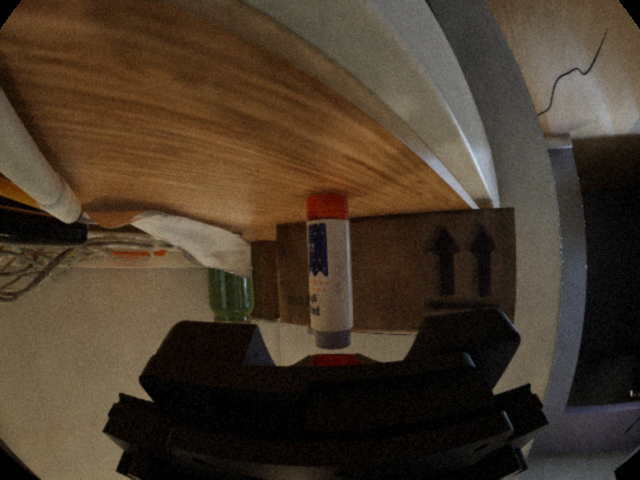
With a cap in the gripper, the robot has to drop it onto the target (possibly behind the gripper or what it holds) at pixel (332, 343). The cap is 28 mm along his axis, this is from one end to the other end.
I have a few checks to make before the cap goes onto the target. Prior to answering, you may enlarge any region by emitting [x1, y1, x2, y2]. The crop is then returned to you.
[280, 300, 380, 400]
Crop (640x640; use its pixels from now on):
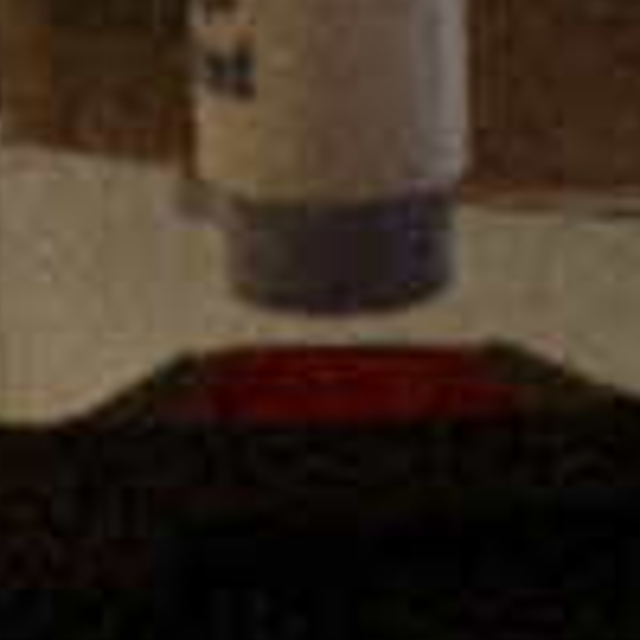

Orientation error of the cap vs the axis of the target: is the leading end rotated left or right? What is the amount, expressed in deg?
0°

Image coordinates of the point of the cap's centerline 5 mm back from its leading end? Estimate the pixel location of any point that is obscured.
(344, 398)

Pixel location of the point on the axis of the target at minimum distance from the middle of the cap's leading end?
(338, 349)

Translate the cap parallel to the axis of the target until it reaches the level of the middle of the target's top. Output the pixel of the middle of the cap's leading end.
(342, 279)

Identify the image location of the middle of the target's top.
(337, 279)

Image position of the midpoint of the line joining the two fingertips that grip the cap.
(330, 384)

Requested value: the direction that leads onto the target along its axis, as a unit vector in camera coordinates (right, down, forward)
[-0.02, -1.00, 0.06]

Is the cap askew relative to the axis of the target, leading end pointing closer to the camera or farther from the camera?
Farther

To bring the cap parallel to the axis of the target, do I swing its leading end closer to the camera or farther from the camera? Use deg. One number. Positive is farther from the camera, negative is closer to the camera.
-19

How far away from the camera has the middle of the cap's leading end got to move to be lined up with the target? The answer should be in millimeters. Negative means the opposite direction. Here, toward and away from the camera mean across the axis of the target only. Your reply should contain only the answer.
-0.1

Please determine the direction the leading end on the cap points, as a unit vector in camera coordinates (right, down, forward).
[0.00, -0.92, 0.39]

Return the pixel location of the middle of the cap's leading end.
(343, 348)

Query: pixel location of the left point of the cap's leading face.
(204, 349)

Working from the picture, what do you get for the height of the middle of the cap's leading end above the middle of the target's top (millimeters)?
7.3

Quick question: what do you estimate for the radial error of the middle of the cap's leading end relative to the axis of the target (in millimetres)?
0.5
